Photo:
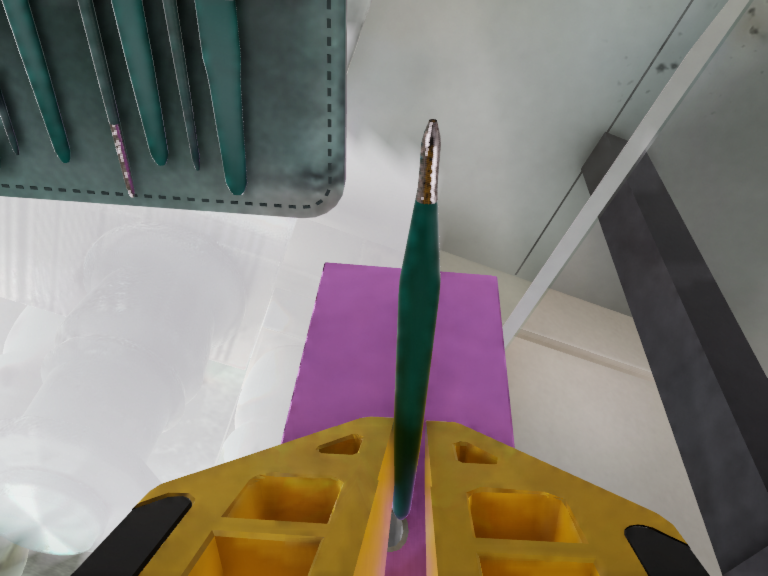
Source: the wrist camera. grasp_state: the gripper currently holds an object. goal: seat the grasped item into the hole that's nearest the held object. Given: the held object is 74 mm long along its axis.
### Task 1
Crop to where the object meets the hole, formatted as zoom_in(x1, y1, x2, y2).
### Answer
zoom_in(250, 316, 510, 576)
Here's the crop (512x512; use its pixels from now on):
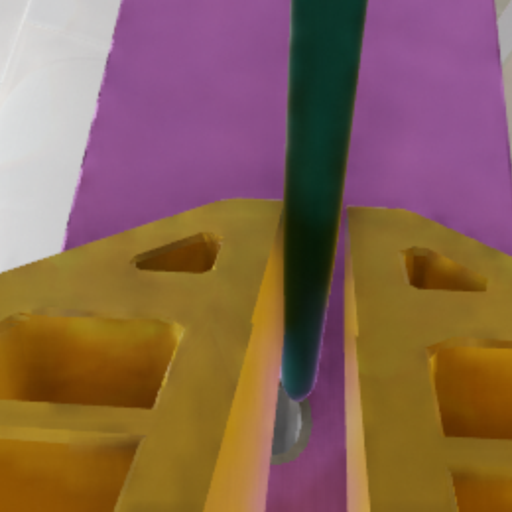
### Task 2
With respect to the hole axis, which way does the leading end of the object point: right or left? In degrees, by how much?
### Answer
1 deg right
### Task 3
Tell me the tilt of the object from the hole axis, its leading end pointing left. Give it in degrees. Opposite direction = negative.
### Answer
-1
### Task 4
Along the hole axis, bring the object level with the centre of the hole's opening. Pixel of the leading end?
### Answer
[291, 442]
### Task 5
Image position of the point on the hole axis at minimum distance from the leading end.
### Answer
[257, 368]
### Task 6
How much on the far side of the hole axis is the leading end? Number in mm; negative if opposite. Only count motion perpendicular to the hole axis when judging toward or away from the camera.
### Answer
-2.1
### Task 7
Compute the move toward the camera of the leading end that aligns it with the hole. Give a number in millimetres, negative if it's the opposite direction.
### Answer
-2.1
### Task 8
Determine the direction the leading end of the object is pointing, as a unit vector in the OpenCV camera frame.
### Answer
[-0.03, 0.76, 0.65]
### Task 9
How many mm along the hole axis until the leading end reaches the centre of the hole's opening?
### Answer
8.1 mm
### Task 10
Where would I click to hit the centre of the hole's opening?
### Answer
[254, 417]
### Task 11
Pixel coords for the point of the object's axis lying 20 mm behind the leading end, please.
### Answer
[308, 259]
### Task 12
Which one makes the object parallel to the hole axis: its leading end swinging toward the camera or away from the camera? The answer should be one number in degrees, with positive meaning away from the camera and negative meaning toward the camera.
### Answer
-2
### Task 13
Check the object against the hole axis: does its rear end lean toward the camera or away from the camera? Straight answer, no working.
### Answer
toward
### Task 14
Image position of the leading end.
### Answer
[297, 394]
